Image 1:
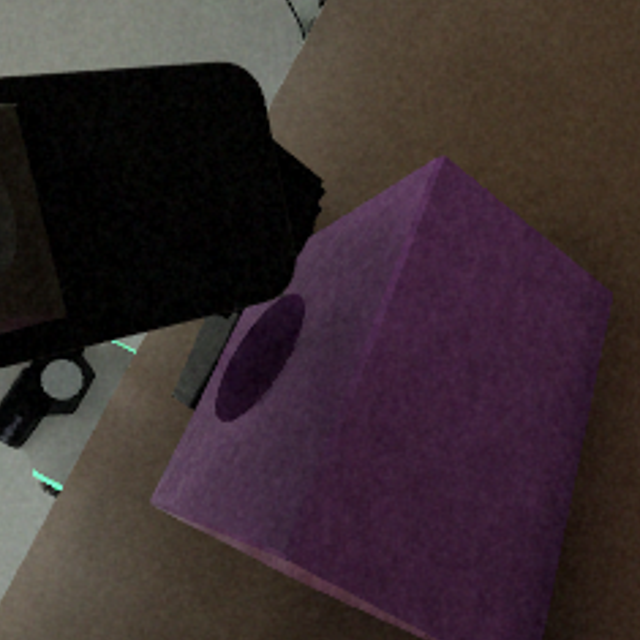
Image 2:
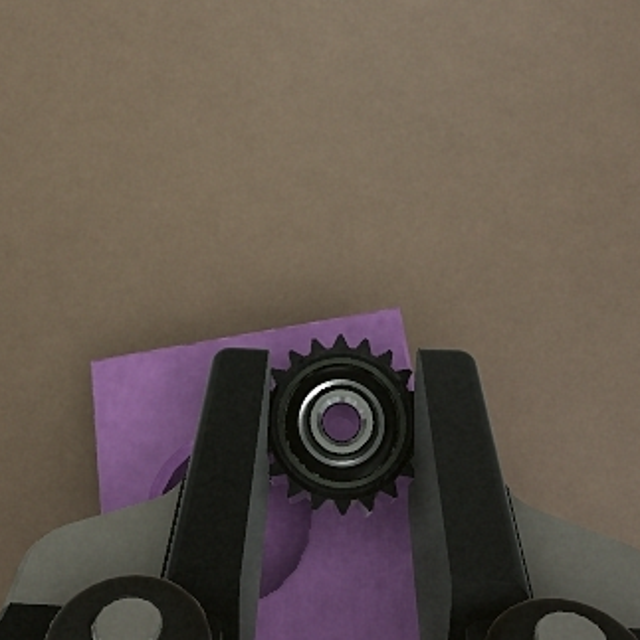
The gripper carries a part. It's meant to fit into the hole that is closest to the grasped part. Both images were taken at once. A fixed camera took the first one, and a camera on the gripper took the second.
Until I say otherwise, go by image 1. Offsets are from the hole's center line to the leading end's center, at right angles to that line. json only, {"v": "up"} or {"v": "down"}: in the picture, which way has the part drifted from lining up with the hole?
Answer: {"v": "up"}
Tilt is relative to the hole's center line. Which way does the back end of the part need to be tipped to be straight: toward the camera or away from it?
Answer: The back end needs to be tipped away from the camera.
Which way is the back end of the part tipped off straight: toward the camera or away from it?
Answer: The back end is tipped toward the camera.
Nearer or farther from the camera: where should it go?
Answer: farther
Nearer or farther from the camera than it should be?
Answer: nearer
